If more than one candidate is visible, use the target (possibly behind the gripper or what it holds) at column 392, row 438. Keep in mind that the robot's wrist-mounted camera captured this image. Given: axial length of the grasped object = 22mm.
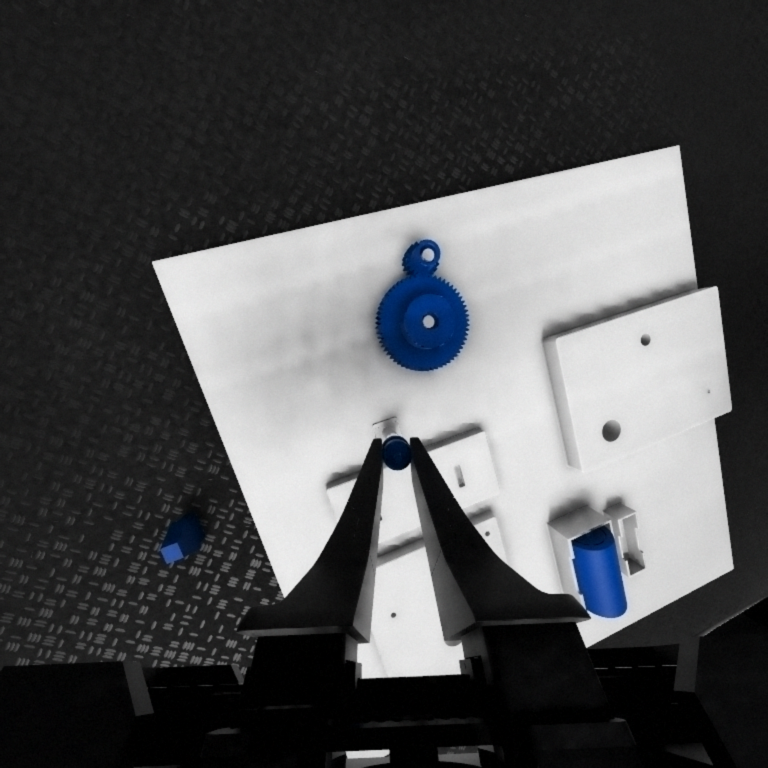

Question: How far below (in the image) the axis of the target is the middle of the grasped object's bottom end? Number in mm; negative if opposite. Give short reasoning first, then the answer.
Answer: Leading end at (395, 449), target at (392, 438)
Gap along the axis ≈ 31.4 mm
Pushed straight on, it lands at (384, 433)
Its miss has a component of 5.7 px toward the top of the picture
Scale that way ≈ 1.56 px/mm
Offset = 5.7 / 1.56 = 3.7 mm
Answer: -3.7
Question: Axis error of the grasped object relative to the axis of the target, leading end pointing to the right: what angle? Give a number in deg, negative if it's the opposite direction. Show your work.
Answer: Leading end at (395, 449)
20 mm back along its center line: (398, 458)
If it were straight, that would be at (405, 464)
The difference has a component of 7.0 px to the left
At about 2.2 px/mm, that's 7.0 / 2.2 = 3.2 mm
Its back end leans asin(3.2 / 20) = 9° that way, so its leading end points to the right
Answer: 9
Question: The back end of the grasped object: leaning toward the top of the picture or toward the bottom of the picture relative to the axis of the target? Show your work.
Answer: Leading end at (395, 449)
20 mm back along its center line: (398, 458)
If it were straight, that would be at (405, 464)
The difference has a component of 6.3 px toward the top of the picture
At about 2.2 px/mm, that's 6.3 / 2.2 = 2.9 mm
Its back end leans asin(2.9 / 20) = 8° that way, so its leading end points toward the bottom of the picture
Answer: Up
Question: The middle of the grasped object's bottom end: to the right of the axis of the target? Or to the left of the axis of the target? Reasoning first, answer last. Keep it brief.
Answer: Leading end at (395, 449), target at (392, 438)
Gap along the axis ≈ 31.4 mm
Pushed straight on, it lands at (384, 433)
Its miss has a component of 8.4 px to the left
Scale that way ≈ 1.56 px/mm
Offset = 8.4 / 1.56 = 5.4 mm
Answer: Left
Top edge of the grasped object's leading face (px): (395, 435)
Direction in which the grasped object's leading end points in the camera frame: [-0.02, 0.06, 1.00]
